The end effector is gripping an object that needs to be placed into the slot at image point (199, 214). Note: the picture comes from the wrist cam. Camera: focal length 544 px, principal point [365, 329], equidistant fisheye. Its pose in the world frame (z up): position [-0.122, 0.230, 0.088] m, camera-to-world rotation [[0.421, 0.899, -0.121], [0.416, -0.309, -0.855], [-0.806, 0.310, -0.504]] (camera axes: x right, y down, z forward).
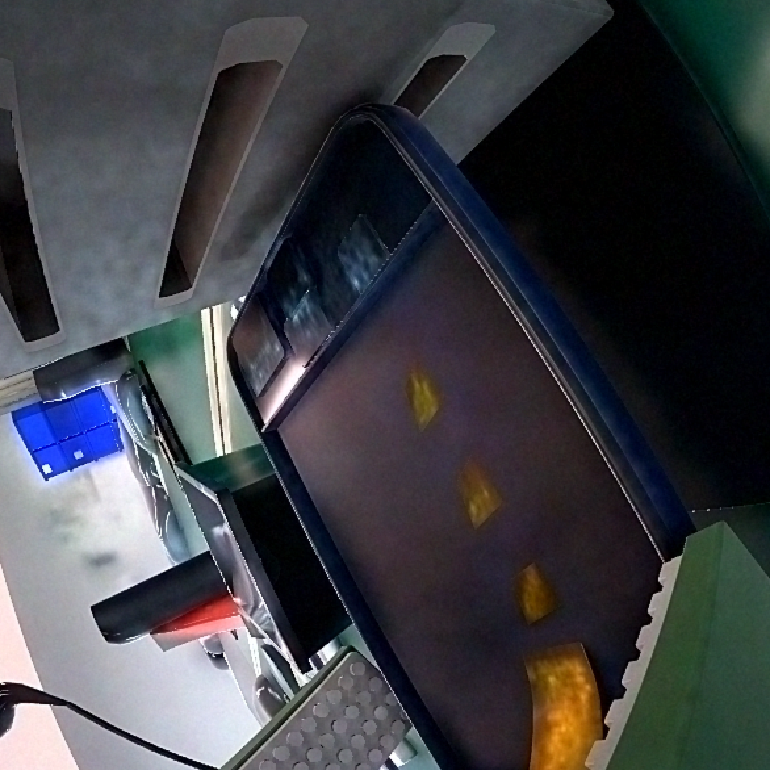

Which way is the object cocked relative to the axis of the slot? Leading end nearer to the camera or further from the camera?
Further

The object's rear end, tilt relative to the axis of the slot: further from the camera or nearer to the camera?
Nearer

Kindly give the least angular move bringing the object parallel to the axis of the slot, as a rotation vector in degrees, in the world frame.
[0, 3, -14]

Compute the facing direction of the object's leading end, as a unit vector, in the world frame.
[-0.97, -0.24, -0.05]

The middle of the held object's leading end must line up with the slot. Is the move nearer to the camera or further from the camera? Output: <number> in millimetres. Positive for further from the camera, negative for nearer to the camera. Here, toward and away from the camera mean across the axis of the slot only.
-9.6

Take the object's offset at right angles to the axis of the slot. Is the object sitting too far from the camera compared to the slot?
Yes

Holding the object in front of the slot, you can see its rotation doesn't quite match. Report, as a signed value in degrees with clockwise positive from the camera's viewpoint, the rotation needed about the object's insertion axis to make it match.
-10 degrees

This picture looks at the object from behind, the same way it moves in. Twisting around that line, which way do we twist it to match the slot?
Counterclockwise.
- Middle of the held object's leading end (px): [283, 241]
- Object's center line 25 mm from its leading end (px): [341, 350]
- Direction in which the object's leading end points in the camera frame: [-0.46, -0.82, 0.35]
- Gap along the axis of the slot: 7.9 mm
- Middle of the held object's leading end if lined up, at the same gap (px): [213, 252]
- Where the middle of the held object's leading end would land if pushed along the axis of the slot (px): [268, 207]
